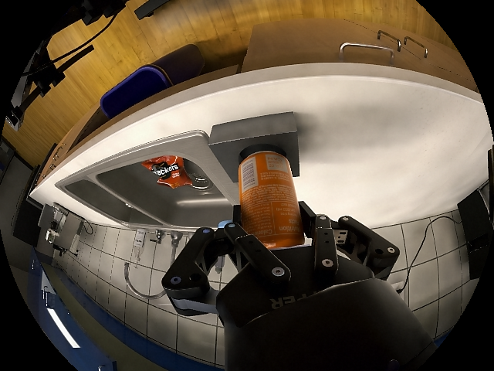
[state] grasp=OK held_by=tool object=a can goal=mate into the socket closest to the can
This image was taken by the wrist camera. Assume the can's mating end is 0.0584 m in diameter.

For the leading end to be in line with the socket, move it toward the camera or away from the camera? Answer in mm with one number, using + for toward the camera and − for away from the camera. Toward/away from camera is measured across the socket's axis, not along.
-0.4
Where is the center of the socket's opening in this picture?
(263, 160)
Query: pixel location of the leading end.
(263, 164)
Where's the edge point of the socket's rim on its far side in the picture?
(263, 174)
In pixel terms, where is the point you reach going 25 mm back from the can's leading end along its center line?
(266, 182)
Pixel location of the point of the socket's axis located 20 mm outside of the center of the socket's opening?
(262, 175)
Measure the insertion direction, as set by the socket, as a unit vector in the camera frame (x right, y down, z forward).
[0.06, -0.87, 0.49]
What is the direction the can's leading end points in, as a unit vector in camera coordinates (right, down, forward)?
[-0.06, -0.86, 0.51]
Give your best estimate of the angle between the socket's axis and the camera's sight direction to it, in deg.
52.2
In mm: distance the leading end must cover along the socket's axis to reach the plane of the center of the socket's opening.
5.4 mm
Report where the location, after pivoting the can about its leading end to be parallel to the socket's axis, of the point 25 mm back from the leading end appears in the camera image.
(263, 182)
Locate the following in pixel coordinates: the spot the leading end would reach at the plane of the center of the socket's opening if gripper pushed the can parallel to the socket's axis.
(263, 160)
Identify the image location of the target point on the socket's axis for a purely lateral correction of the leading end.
(263, 164)
